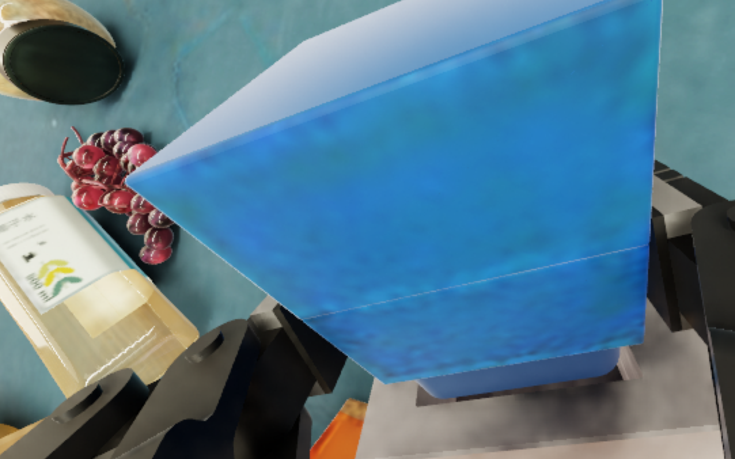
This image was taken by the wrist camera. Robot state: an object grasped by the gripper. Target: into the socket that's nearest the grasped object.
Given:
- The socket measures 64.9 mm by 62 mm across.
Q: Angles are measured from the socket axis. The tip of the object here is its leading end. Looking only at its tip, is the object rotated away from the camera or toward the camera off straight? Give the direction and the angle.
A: Away from the camera, 10°

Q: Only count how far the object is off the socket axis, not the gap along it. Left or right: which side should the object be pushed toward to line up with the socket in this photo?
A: right

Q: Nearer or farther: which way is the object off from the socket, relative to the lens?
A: Nearer

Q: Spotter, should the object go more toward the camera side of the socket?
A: No
